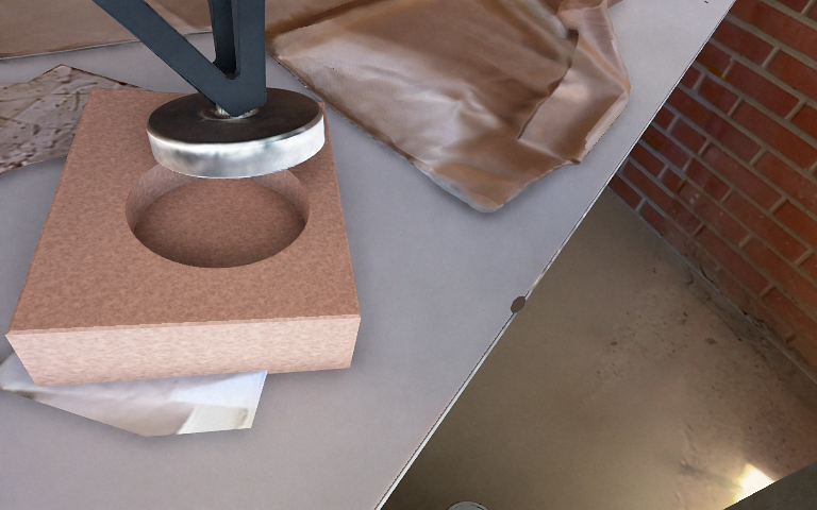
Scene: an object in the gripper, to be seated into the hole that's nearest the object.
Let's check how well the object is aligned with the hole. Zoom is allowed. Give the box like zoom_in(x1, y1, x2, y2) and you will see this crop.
zoom_in(20, 0, 440, 420)
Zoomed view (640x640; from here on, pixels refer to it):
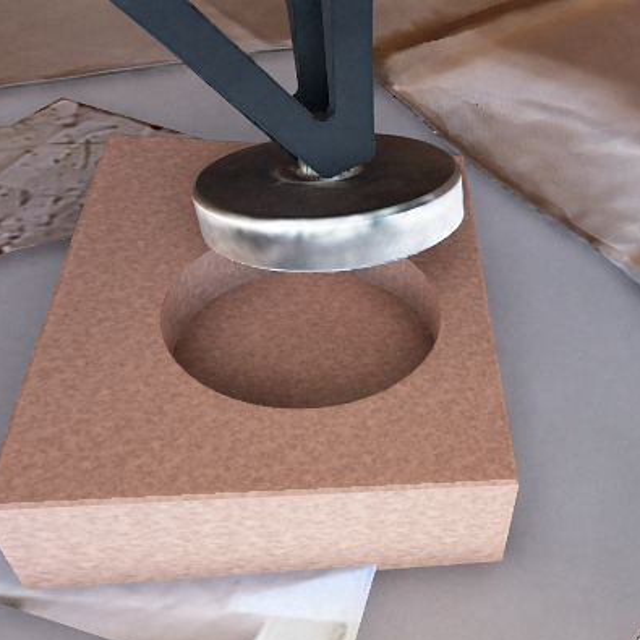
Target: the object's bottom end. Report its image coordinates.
x=338, y=219
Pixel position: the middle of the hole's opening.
x=307, y=309
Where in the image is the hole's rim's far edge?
x=304, y=228
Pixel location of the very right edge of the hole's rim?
x=440, y=306
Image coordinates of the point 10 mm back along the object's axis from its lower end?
x=332, y=184
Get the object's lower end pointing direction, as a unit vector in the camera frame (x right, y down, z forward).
[-0.02, 0.83, 0.56]
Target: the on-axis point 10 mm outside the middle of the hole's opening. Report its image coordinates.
x=305, y=280
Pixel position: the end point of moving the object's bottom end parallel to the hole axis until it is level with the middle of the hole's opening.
x=339, y=252
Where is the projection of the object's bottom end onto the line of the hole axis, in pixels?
x=304, y=275
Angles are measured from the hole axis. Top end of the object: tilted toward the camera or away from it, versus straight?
Away
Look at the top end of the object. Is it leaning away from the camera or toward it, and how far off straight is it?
Away from the camera, 14.8 degrees
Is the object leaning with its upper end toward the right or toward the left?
Its upper end is leaning toward the left.
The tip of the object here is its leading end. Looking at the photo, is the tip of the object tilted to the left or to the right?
To the right.
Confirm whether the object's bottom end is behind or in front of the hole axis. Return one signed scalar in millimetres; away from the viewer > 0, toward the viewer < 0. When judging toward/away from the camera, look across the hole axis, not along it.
23.7
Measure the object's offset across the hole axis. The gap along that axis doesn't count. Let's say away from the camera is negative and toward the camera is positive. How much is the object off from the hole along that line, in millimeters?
-23.7 mm
